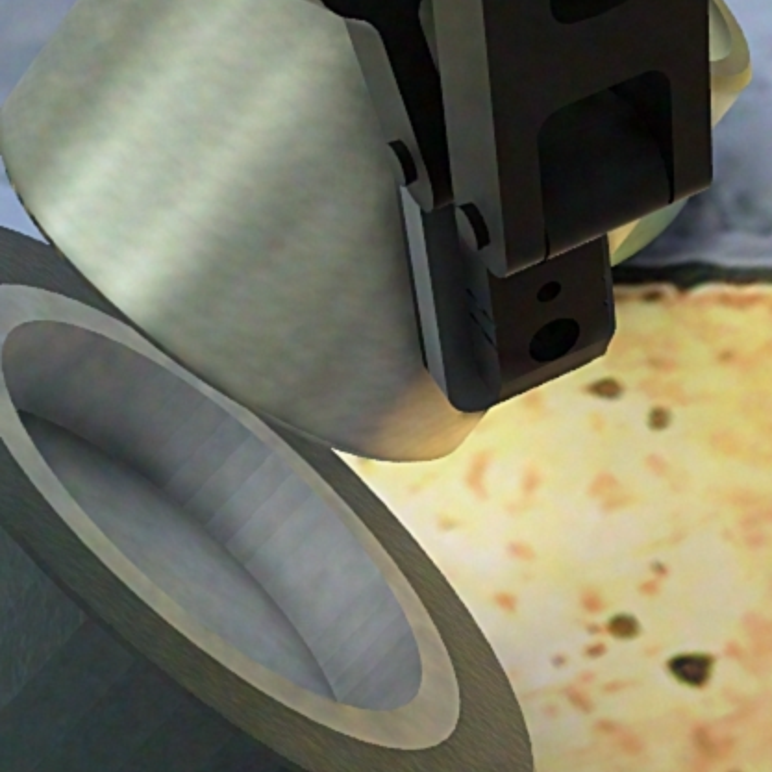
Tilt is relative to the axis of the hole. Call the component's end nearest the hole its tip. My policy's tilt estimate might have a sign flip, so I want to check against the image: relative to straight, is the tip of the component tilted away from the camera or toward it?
The tip is tilted away from the camera.
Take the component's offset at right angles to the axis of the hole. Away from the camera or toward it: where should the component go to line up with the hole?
Away from it
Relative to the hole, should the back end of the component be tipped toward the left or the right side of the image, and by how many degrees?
Toward the right side, 5 degrees
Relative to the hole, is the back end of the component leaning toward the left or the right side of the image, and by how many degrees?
Toward the left side, 5 degrees
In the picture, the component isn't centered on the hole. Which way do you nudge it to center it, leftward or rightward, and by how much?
Rightward, 18 mm
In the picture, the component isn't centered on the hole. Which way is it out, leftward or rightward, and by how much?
Leftward, 18 mm
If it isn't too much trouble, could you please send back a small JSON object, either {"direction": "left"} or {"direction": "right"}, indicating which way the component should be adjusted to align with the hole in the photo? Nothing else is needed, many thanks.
{"direction": "right"}
